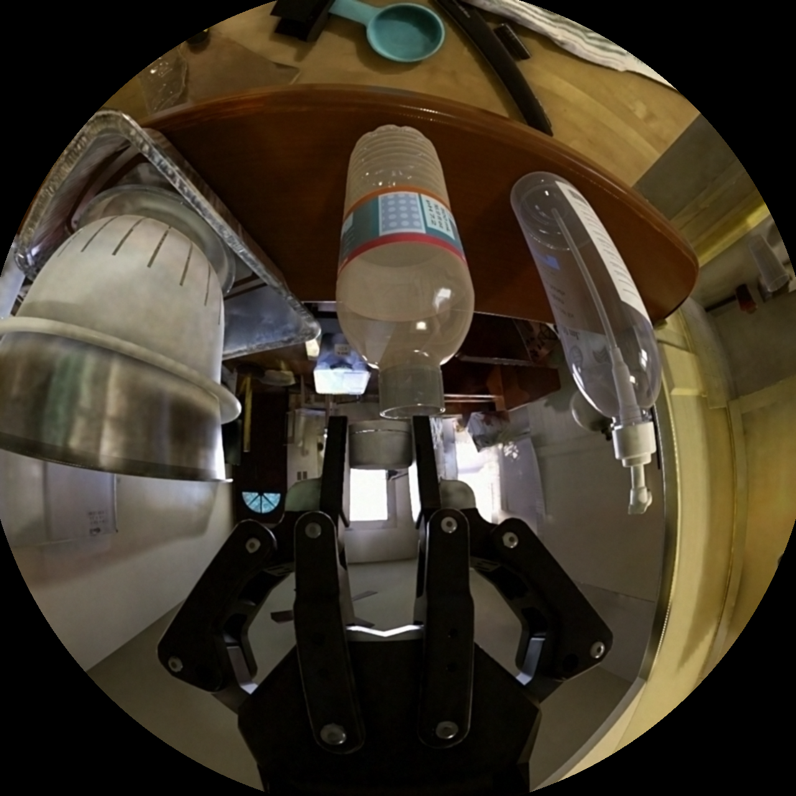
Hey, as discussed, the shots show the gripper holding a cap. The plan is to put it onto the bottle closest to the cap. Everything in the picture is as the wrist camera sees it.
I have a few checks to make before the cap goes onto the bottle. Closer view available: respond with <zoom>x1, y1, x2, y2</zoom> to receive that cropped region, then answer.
<zoom>270, 320, 480, 530</zoom>
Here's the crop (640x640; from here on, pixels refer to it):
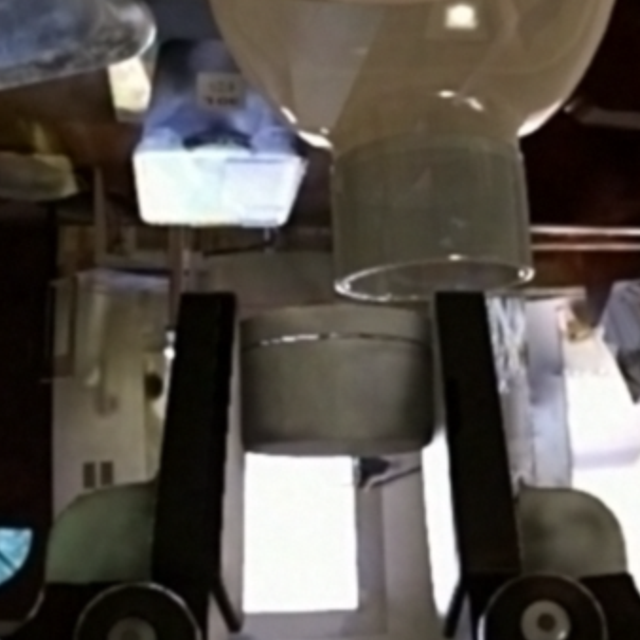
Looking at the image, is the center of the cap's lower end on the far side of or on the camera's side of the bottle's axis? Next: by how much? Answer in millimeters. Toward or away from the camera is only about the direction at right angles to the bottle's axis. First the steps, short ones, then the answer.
Leading end at (333, 331), bottle at (434, 282)
Gap along the axis ≈ 5.9 mm
Pushed straight on, it lands at (331, 285)
Its miss has a component of 1.7 px towards the camera
Scale that way ≈ 1.57 px/mm
Offset = 1.7 / 1.57 = 1.1 mm
Answer: camera's side, 1.1 mm
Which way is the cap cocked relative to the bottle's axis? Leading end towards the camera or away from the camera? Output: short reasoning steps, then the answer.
If it were straight, the cap would be seen about 81° from end-on
It's seen about 76° from end-on
Its rear end leans 81 - 76 = 5° towards the camera, so its leading end points away from the camera
Answer: away
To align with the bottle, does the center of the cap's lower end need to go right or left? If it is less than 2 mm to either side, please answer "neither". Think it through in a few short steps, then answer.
Leading end at (333, 331), bottle at (434, 282)
Gap along the axis ≈ 5.9 mm
Pushed straight on, it lands at (331, 285)
Its miss has a component of 102.8 px left
Scale that way ≈ 7.69 px/mm
Offset = 102.8 / 7.69 = 13.4 mm
Answer: right
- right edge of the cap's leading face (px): (437, 326)
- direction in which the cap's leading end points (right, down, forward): [-0.04, -0.94, 0.34]
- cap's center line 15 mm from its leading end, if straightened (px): (338, 448)
